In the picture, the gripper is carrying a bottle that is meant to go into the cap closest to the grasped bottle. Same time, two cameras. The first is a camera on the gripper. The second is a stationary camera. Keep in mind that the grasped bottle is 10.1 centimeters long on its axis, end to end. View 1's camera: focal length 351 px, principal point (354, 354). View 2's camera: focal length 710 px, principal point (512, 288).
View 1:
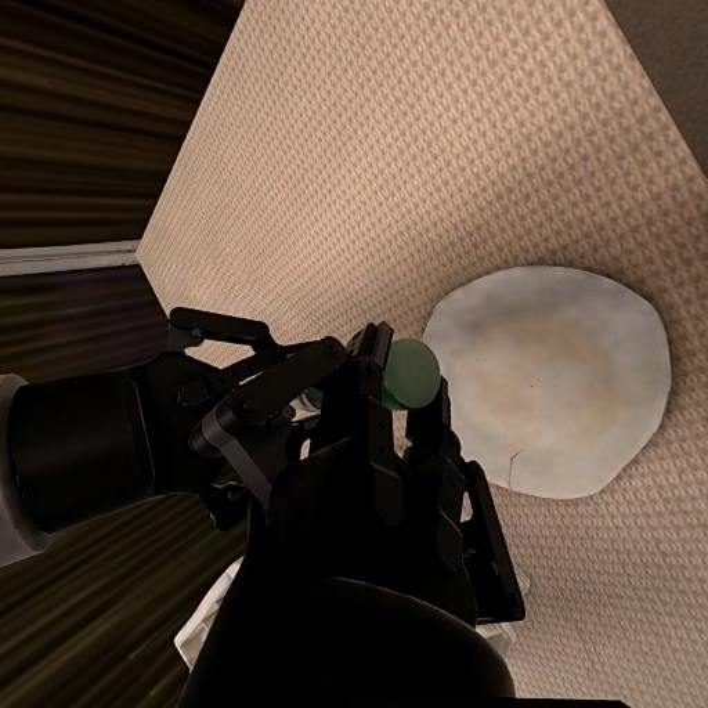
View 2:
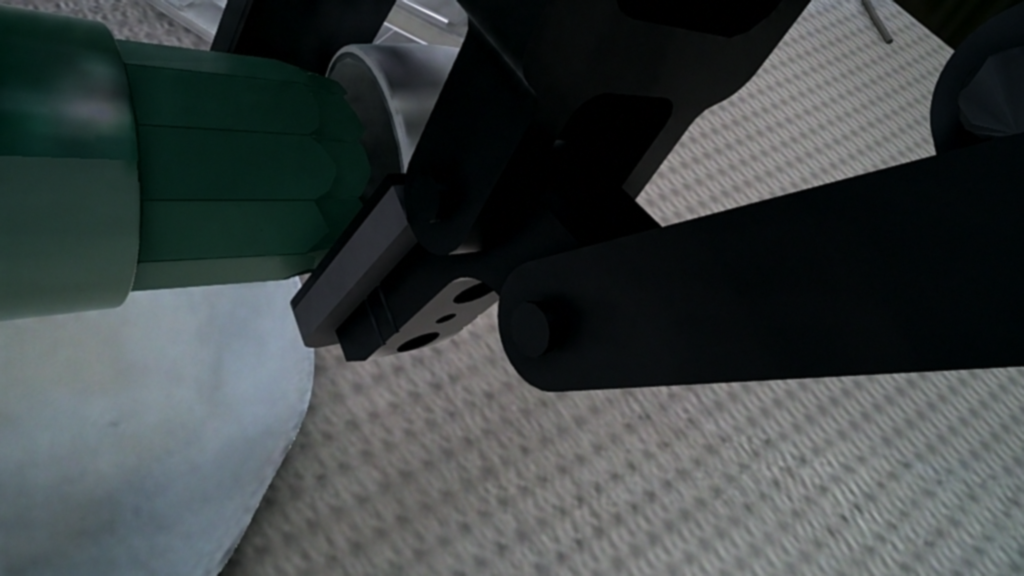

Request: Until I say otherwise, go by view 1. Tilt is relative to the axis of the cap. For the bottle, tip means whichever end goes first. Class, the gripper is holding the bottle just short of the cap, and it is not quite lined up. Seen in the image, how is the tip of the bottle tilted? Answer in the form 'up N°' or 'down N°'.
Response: up 2.6°
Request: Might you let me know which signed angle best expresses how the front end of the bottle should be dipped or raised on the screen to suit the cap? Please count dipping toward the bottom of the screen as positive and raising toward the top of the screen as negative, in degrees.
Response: +2.6°
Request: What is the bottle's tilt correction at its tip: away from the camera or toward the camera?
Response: The tip needs 11.5° toward the camera.
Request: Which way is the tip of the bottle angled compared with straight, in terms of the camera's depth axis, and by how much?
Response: Away from the camera, 11.5°
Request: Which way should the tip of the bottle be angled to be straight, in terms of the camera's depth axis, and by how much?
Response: Toward the camera, 11.5°
